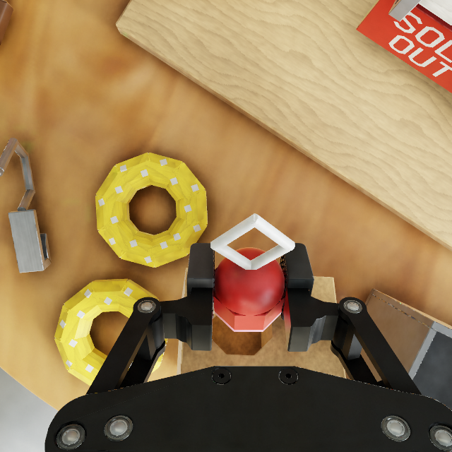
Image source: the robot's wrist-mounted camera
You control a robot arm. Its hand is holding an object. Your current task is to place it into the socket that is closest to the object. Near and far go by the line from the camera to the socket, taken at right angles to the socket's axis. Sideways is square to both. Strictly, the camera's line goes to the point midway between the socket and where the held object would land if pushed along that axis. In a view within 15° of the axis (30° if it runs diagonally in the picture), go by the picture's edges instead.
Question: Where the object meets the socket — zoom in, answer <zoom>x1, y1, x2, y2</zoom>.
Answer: <zoom>160, 180, 360, 380</zoom>
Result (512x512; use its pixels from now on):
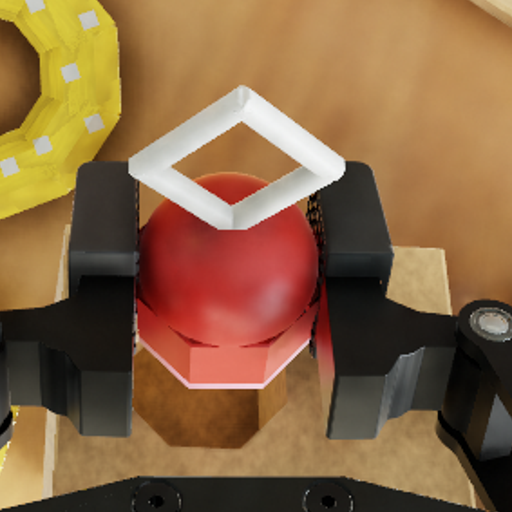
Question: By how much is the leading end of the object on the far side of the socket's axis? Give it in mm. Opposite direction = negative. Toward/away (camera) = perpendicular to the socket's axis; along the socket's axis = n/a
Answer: 2
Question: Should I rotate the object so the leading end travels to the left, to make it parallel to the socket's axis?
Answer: yes
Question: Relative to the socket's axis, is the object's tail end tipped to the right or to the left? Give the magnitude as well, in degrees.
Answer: left, 8°
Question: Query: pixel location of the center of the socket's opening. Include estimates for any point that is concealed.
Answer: (203, 365)
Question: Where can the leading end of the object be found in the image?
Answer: (223, 309)
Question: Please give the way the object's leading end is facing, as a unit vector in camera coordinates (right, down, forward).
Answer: [0.00, 0.56, 0.83]
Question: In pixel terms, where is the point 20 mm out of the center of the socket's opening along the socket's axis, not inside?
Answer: (228, 306)
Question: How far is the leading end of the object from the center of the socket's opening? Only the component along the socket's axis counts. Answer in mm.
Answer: 14 mm
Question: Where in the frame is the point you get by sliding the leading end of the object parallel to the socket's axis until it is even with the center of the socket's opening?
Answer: (206, 349)
